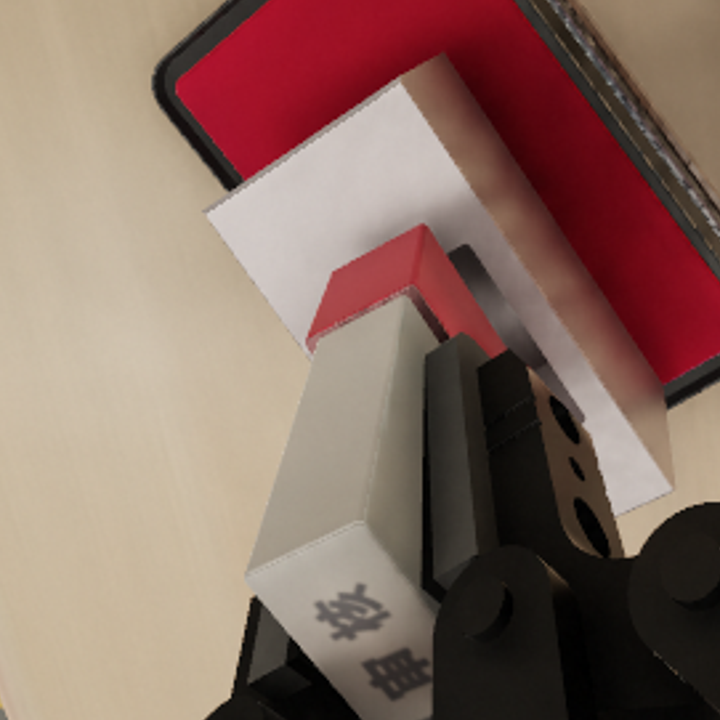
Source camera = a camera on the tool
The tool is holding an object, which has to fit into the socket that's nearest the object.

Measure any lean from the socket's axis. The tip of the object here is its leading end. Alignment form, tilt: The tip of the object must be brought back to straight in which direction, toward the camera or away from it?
The tip must be brought back 2° away from the camera.

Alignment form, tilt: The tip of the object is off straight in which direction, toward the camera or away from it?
The tip is off straight by 2° toward the camera.

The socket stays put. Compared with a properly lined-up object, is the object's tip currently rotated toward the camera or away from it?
The tip is rotated 2° toward the camera.

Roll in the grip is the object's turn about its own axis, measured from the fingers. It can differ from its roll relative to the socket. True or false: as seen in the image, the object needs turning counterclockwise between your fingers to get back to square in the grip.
True

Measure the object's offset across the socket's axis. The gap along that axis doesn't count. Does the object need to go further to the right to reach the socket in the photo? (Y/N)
Y

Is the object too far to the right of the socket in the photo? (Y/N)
N

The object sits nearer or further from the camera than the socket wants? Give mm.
Nearer, 3 mm.

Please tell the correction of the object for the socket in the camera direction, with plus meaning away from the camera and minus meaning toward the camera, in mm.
+3 mm

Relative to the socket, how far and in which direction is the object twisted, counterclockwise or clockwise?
It's twisted 4° clockwise.

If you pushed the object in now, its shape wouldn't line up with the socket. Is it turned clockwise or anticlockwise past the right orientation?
It's turned clockwise past it.

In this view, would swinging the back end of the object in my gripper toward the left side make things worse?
No

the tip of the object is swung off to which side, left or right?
left

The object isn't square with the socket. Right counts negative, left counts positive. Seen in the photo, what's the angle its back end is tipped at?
-9°
